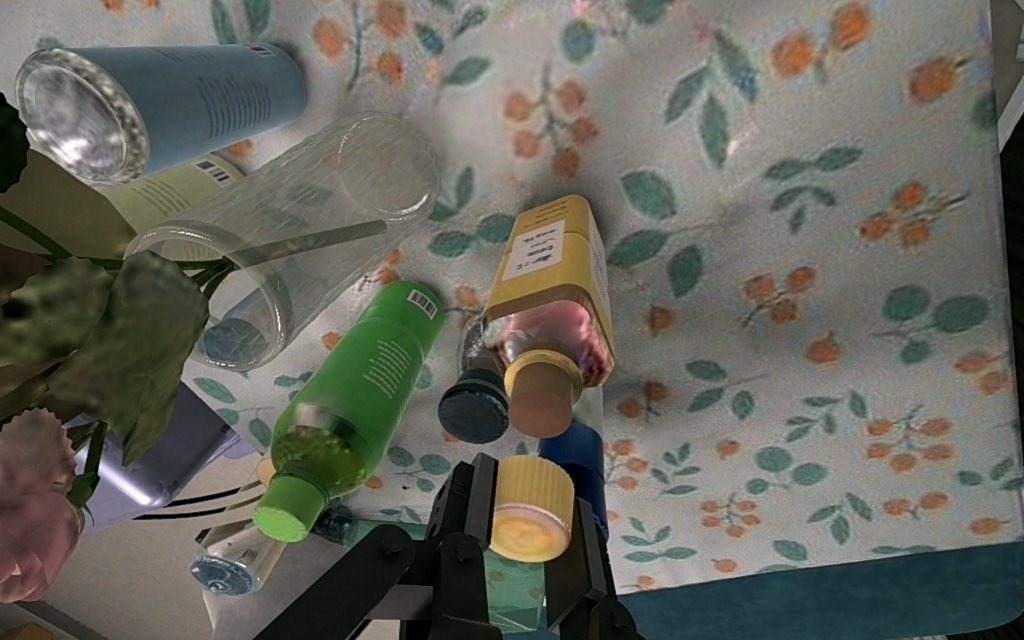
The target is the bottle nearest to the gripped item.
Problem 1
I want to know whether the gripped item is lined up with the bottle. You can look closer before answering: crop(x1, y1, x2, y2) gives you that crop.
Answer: crop(430, 350, 660, 580)
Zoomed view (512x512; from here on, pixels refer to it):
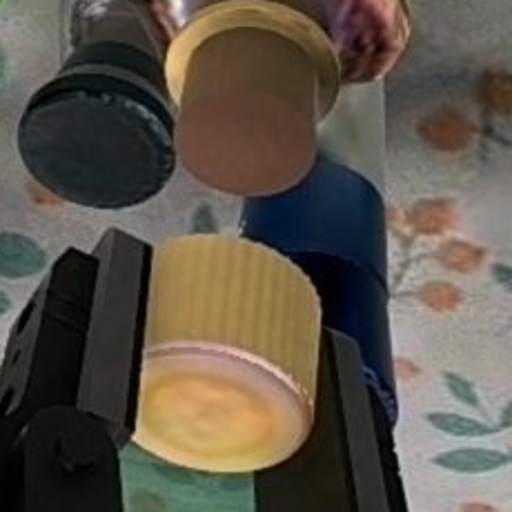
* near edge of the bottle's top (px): (251, 89)
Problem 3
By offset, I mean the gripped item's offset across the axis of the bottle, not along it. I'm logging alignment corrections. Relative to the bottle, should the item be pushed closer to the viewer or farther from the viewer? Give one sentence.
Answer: It should be pushed closer to the viewer.
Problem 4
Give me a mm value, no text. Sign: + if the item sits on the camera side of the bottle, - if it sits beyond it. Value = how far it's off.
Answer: -3.3
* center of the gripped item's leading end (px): (222, 300)
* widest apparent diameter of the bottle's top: 144 px
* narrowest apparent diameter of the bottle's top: 106 px
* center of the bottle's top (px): (244, 144)
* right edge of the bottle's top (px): (316, 155)
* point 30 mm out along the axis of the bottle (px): (227, 278)
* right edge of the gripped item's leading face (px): (320, 317)
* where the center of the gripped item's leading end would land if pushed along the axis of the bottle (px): (240, 157)
